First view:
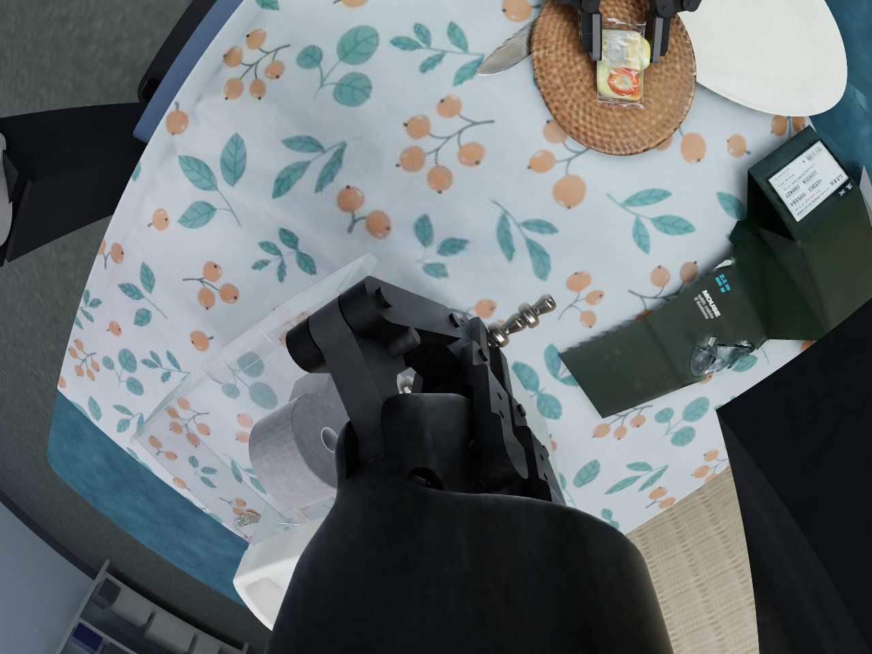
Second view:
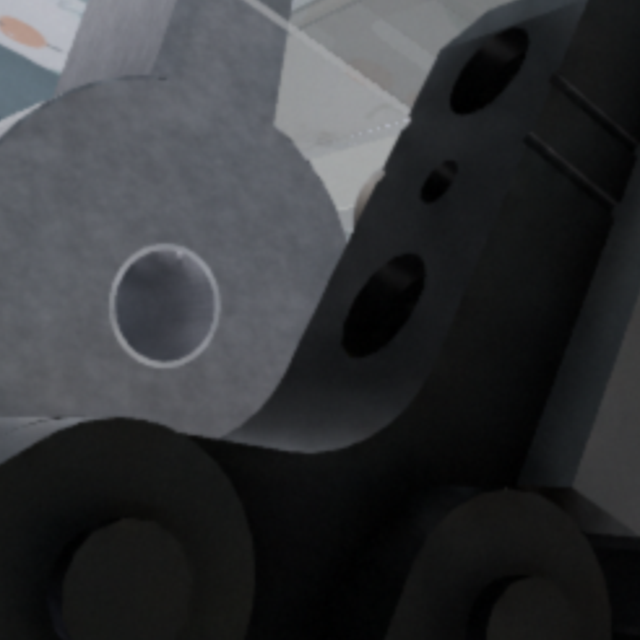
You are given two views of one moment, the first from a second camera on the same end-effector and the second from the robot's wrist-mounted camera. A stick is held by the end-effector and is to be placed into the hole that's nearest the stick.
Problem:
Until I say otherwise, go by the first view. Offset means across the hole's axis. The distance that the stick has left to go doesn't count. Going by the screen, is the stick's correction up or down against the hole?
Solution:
The correction is down on the screen.
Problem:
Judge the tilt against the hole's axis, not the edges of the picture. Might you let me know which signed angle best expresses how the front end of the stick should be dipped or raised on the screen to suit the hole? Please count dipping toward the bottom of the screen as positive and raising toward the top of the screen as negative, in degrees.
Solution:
-4°
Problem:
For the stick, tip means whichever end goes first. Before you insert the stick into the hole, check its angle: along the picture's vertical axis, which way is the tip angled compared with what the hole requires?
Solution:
Down
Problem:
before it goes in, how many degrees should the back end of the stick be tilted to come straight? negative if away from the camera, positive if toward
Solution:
+7°
